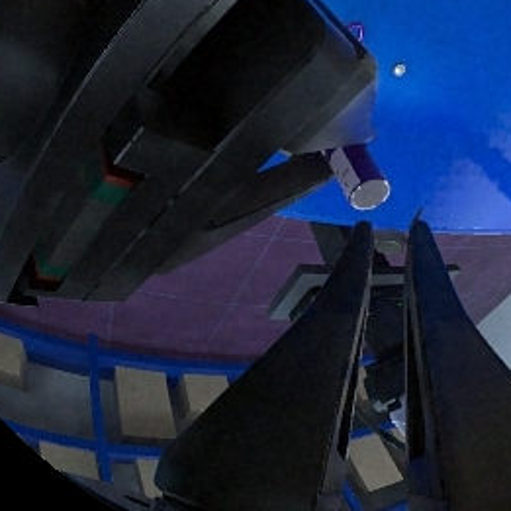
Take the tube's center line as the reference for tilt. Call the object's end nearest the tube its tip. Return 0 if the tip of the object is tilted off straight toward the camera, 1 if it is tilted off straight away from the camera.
1

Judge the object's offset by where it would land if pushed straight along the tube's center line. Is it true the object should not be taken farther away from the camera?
Yes

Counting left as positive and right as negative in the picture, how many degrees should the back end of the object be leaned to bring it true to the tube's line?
-26.1°

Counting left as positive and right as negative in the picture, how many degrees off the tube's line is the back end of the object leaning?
26.1°

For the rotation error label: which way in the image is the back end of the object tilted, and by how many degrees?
Left, 26.1°
